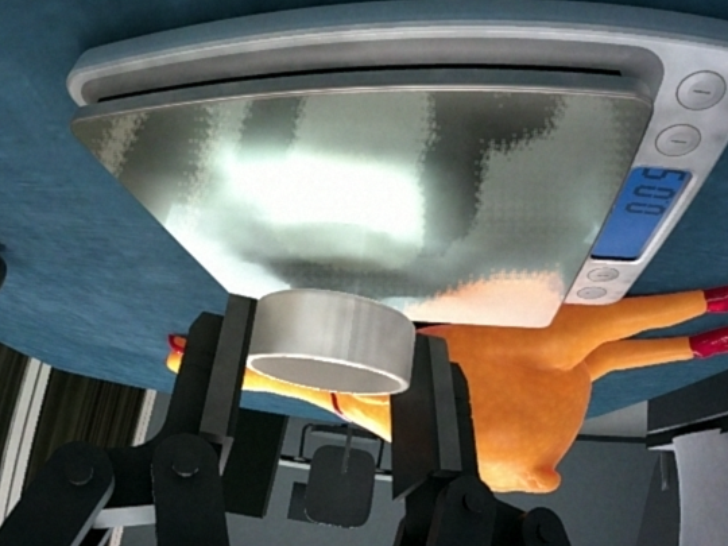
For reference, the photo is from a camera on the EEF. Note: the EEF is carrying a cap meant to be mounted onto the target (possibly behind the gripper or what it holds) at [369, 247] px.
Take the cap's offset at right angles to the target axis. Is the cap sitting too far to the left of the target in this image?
Yes
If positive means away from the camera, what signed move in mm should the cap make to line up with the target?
-20 mm
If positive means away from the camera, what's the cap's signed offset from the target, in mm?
+20 mm
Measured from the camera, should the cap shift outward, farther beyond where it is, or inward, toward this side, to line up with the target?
Inward
